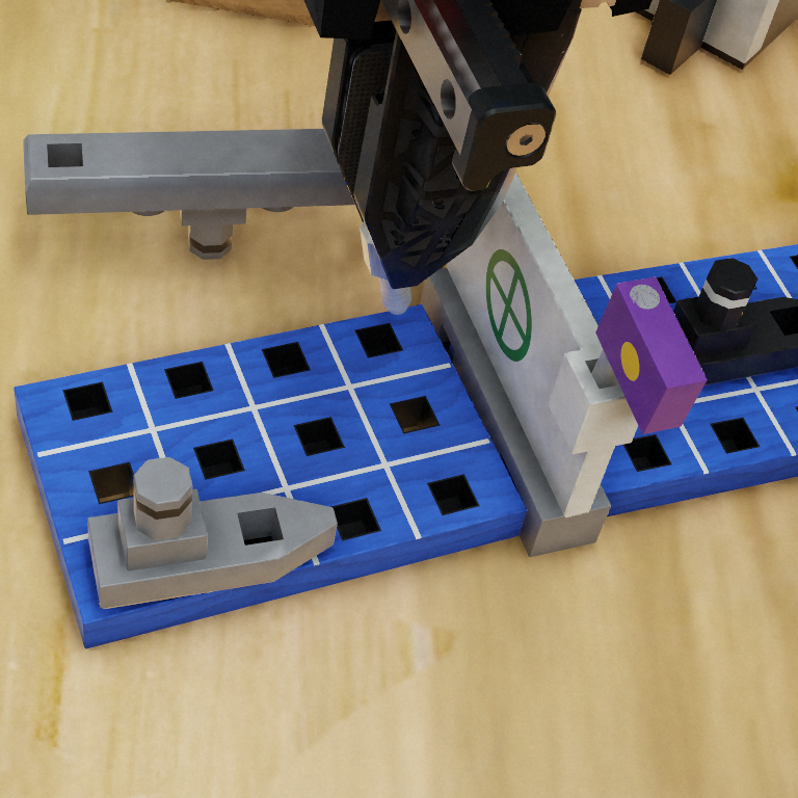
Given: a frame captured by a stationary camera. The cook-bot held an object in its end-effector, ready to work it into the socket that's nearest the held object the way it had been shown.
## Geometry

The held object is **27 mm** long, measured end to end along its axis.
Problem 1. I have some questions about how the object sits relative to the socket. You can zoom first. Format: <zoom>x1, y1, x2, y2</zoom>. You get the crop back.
<zoom>330, 240, 460, 370</zoom>
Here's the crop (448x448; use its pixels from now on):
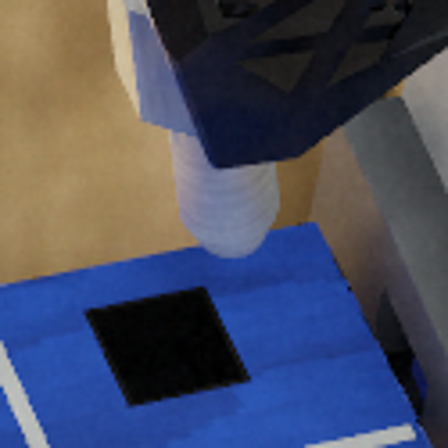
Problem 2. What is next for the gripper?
Swing the object's top 11° to the right and 4° further from the camera, pivoting on its bottom. Shift the object 0.28 cm to the left and 0.06 cm nearer to the camera. Then push it straight in.
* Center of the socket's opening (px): [167, 345]
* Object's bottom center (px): [232, 235]
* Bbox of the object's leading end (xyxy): [191, 204, 272, 267]
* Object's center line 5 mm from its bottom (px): [226, 184]
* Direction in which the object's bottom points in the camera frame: [0.07, 0.59, 0.80]
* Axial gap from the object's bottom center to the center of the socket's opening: 1.08 cm
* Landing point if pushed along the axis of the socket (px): [210, 347]
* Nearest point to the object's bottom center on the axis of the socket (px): [187, 233]
